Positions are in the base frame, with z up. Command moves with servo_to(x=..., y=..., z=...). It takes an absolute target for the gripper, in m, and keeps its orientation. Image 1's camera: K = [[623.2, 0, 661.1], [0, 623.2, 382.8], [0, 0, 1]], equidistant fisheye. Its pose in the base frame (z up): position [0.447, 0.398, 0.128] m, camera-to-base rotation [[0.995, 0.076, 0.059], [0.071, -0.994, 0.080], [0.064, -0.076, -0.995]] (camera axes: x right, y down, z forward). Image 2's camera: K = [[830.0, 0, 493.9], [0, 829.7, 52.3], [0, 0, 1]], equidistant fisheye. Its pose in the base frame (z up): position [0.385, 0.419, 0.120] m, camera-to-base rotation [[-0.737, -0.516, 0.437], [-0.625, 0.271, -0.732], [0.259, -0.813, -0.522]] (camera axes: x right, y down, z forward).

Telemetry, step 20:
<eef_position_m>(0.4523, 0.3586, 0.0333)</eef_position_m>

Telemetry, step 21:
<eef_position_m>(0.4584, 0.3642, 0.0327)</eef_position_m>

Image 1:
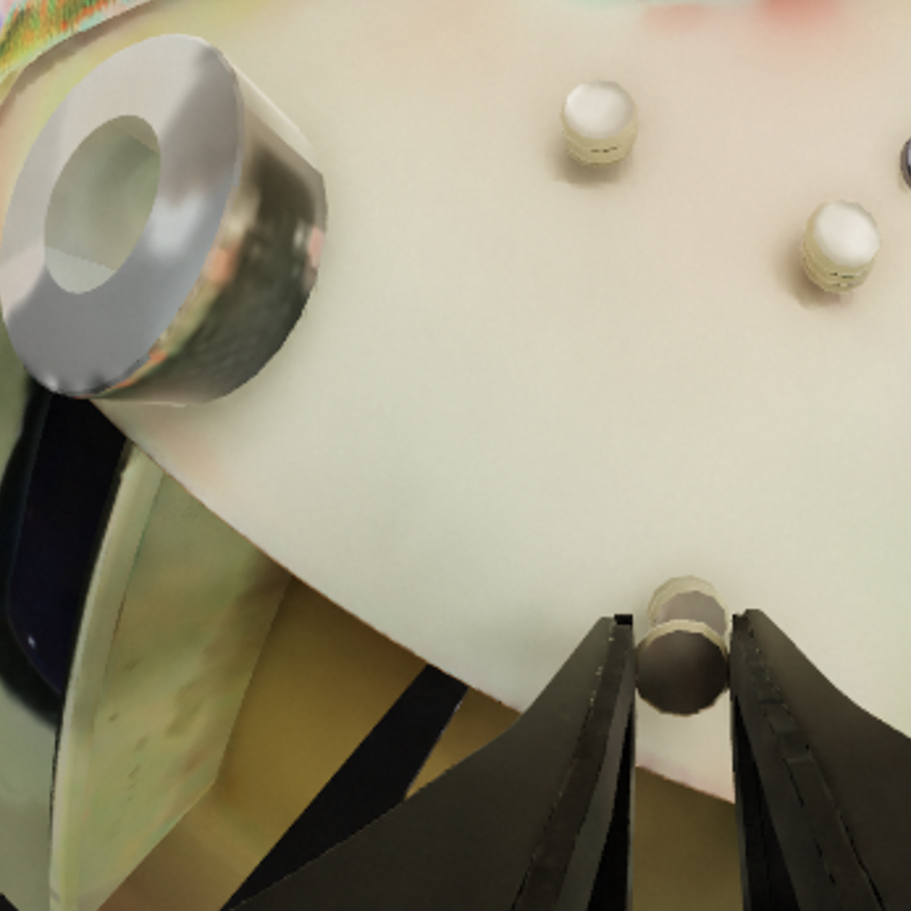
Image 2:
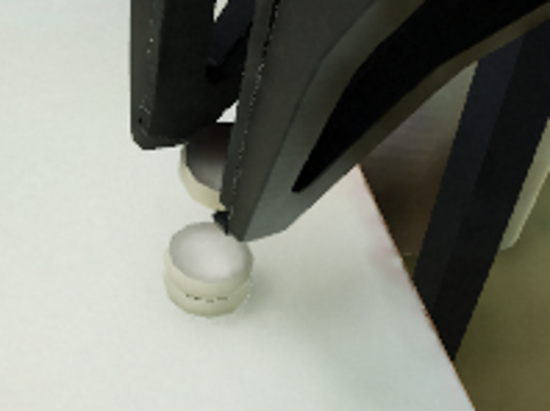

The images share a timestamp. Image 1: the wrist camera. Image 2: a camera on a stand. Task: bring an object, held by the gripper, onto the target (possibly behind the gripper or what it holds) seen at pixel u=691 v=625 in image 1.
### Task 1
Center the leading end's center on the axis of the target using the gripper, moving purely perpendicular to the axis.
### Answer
servo_to(x=0.4623, y=0.3647, z=0.0327)
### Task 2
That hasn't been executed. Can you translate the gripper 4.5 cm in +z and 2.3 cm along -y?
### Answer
servo_to(x=0.4584, y=0.3412, z=0.0777)
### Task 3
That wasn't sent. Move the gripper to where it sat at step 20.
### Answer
servo_to(x=0.4523, y=0.3586, z=0.0333)
